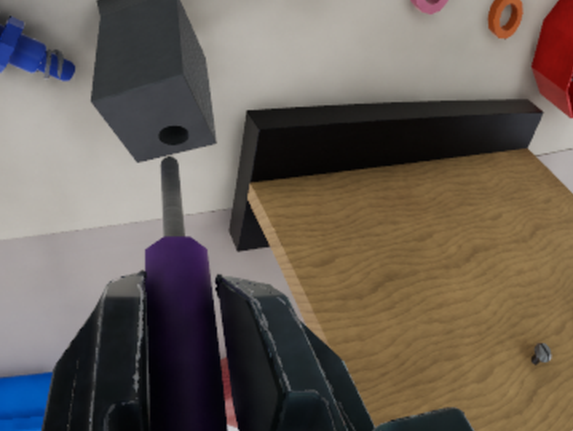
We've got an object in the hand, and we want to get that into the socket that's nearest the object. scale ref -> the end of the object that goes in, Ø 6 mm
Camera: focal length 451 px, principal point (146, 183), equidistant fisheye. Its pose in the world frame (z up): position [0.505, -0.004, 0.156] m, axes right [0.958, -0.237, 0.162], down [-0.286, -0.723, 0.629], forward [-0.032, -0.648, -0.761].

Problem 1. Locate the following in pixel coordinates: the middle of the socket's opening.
(173, 135)
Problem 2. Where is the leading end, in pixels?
(169, 160)
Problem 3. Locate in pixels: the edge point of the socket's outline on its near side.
(173, 125)
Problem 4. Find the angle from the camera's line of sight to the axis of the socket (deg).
51°
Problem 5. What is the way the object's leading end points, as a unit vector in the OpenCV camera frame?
[0.00, -0.64, 0.77]
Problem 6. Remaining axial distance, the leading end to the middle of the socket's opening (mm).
10.2 mm
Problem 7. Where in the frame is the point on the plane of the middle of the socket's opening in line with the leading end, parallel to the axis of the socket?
(168, 135)
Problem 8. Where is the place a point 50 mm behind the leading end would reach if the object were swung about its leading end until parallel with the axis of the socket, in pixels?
(173, 307)
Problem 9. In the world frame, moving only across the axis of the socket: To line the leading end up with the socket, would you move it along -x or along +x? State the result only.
+x
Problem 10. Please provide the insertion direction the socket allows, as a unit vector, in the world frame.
[0.22, 0.26, -0.94]
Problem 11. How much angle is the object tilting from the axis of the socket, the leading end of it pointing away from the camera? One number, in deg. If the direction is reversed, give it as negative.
18
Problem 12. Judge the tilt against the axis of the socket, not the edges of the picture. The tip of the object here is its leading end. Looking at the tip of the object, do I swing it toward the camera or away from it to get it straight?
Toward
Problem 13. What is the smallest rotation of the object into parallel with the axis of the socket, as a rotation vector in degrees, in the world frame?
[17, -4, 3]
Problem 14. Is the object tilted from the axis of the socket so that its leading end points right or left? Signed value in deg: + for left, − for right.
1
